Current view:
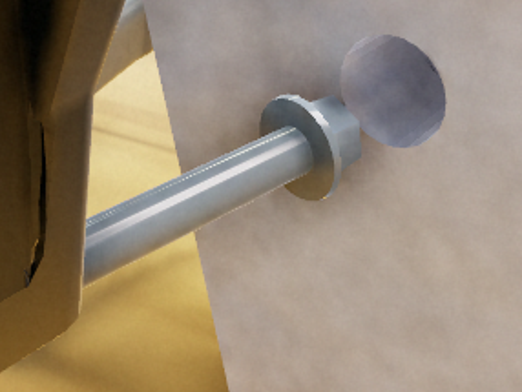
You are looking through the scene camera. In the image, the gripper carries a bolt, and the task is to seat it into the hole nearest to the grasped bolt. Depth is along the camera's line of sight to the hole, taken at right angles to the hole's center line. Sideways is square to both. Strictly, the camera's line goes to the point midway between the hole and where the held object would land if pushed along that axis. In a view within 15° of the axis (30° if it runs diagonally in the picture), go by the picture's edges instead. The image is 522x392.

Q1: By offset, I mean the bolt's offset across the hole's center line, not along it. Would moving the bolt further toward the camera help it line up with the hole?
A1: Yes
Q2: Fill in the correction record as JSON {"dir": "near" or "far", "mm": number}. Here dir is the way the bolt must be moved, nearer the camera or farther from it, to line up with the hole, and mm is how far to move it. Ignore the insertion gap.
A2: {"dir": "near", "mm": 5}
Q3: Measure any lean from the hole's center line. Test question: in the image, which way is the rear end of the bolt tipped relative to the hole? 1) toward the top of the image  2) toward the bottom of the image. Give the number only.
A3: 1
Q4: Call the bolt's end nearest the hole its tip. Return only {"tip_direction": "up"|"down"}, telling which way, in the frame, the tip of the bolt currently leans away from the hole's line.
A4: {"tip_direction": "down"}
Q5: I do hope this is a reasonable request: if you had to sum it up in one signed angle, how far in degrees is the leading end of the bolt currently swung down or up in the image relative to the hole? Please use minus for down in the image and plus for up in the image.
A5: -6.5°
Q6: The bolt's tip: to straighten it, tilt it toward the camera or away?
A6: Away, by 10.6°.
